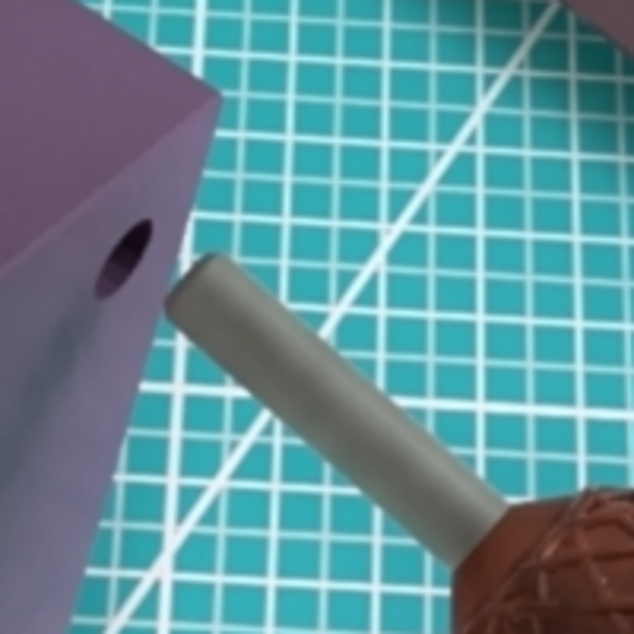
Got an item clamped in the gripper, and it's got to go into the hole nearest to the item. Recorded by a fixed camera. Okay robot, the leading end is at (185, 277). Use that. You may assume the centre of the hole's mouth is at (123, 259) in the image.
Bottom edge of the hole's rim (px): (96, 300)
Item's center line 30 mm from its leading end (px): (496, 551)
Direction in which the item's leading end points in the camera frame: [-0.75, -0.66, 0.05]
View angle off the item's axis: 83 degrees
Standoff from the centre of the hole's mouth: 6 mm
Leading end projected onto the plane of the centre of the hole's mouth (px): (124, 236)
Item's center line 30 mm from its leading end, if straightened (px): (527, 505)
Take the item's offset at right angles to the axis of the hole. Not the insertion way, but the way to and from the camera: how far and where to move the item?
3 mm farther from the camera
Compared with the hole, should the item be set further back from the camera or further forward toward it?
Further back
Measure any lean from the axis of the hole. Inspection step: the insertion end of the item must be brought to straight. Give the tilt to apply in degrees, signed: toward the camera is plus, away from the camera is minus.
-10°
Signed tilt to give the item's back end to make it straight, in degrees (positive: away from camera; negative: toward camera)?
-10°
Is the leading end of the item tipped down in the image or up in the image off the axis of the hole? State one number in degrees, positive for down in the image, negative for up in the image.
-8
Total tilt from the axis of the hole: 13 degrees
